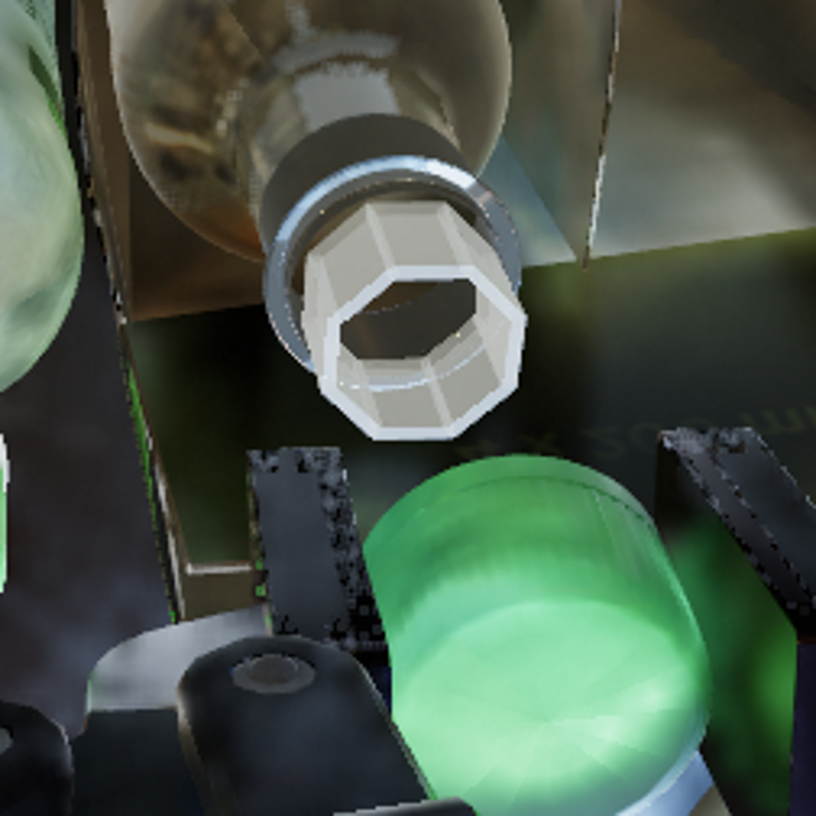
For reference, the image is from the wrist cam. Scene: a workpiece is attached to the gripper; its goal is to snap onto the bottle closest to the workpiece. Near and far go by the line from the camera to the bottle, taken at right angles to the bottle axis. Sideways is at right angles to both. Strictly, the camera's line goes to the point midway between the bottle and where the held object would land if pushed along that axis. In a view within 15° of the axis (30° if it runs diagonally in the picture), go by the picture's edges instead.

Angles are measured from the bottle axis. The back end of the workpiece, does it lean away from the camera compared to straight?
No

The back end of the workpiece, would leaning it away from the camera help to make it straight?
Yes

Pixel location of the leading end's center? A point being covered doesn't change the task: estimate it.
(507, 590)

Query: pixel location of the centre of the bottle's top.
(423, 355)

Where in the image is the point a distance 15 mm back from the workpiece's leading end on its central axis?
(541, 704)

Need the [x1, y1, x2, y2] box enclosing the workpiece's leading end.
[349, 453, 665, 717]

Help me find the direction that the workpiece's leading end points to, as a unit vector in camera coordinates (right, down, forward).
[-0.03, -0.47, 0.88]

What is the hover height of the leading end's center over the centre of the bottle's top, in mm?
37 mm

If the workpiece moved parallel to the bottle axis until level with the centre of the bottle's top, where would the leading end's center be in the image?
(418, 359)

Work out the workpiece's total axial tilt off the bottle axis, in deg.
5°
